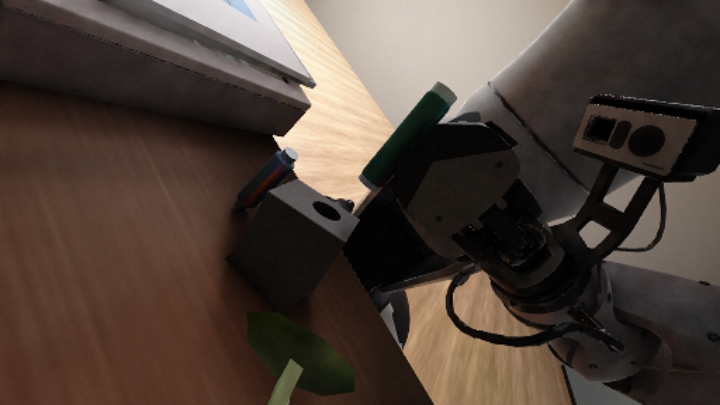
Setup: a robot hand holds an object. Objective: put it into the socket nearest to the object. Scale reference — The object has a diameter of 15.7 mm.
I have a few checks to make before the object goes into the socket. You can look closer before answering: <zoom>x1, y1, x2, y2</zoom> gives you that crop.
<zoom>290, 80, 460, 250</zoom>
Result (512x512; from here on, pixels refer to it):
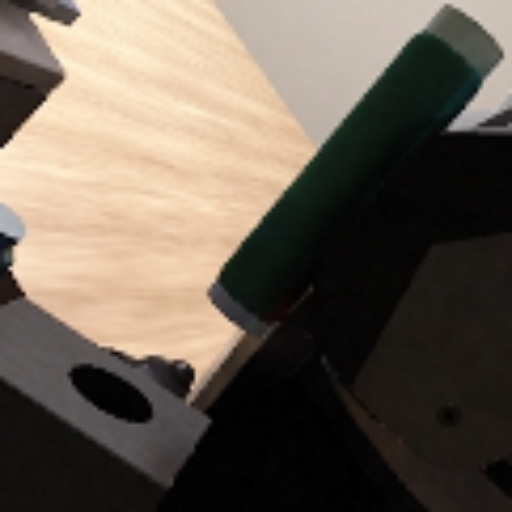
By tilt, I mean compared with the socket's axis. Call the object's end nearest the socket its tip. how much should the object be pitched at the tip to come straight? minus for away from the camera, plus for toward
-3°
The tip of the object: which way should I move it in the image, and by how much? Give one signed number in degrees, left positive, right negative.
-8°
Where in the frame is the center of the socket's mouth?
(112, 393)
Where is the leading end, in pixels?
(233, 314)
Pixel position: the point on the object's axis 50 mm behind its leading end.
(407, 109)
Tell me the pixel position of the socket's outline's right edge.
(153, 418)
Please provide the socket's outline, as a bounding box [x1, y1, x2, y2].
[69, 364, 153, 423]
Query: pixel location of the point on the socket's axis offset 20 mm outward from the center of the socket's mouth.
(160, 313)
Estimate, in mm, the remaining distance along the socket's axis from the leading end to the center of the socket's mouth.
27.0 mm
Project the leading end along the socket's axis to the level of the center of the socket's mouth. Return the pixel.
(166, 420)
